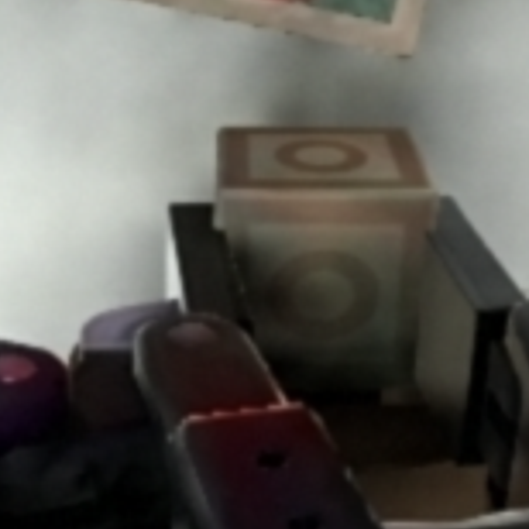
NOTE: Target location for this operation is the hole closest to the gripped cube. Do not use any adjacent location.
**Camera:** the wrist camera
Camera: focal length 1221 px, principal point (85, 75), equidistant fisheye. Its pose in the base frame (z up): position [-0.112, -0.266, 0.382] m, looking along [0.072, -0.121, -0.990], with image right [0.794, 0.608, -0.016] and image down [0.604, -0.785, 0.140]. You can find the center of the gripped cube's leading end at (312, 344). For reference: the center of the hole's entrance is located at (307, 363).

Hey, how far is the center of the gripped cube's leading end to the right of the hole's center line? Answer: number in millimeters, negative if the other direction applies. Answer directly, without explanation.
0.5

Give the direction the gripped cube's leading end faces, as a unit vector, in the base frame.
[0.62, -0.78, -0.11]

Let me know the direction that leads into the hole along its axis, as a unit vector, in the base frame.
[0.59, -0.81, 0.00]

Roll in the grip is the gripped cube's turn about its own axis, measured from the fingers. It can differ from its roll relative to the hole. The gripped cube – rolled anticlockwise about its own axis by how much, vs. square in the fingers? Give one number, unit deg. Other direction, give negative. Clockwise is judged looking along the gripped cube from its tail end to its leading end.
-7

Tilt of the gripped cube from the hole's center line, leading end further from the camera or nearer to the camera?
Further

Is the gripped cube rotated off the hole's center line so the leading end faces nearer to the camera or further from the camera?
Further

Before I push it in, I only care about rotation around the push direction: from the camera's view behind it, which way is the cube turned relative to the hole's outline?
Clockwise

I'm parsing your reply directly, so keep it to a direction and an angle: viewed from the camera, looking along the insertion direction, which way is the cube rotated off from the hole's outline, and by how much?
clockwise 4°

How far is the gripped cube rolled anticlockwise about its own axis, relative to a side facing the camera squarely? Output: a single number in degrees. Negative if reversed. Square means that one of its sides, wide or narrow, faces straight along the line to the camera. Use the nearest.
4
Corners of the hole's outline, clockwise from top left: (200, 327), (387, 330), (428, 403), (210, 402)
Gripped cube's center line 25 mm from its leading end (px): (319, 183)
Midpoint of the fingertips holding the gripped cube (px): (307, 264)
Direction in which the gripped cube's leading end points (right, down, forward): [0.02, 0.97, 0.25]
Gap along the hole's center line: 3.2 mm
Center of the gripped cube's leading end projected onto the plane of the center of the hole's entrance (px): (310, 364)
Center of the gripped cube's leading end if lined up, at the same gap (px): (308, 343)
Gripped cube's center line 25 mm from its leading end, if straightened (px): (324, 177)
